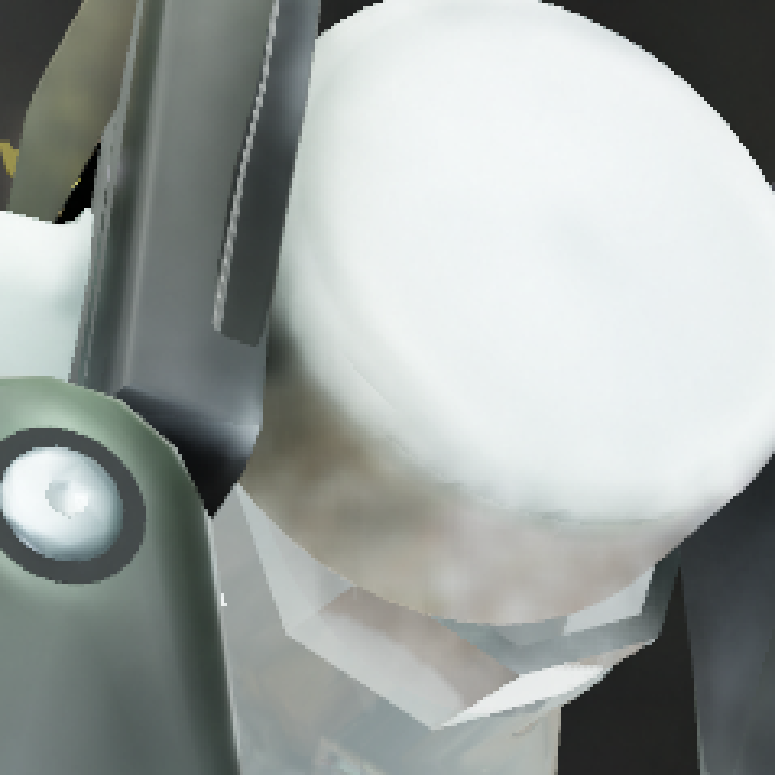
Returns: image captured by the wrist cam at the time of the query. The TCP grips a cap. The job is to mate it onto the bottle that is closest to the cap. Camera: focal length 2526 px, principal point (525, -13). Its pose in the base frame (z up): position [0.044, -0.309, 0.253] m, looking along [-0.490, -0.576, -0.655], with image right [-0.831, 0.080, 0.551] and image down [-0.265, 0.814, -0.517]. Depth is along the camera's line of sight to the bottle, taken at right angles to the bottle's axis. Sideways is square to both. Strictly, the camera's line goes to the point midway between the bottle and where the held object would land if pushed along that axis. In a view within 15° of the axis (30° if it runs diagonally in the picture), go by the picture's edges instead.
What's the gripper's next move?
Swing the cap's back end 6° toward the bottom of the picture and 5° to the far side, pivoting on its leading end. Shift the cap 6.0 mm toward the bottom of the picture and 2.9 mm to the far side. Then guide it straight on.

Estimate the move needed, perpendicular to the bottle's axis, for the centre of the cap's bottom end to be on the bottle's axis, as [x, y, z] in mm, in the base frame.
[-6.1, 2.7, 0.0]

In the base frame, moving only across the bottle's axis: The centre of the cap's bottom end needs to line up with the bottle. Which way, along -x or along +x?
-x

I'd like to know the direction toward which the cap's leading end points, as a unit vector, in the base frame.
[-0.14, 0.02, -0.99]

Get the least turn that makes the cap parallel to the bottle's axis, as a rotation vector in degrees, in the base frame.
[-1, -8, 0]
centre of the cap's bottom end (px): (448, 349)
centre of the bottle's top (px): (511, 448)
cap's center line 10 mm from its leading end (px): (534, 251)
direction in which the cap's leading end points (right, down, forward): [-0.43, 0.57, 0.70]
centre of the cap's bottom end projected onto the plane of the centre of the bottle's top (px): (409, 380)
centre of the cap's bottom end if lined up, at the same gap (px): (552, 419)
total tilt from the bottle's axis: 8°
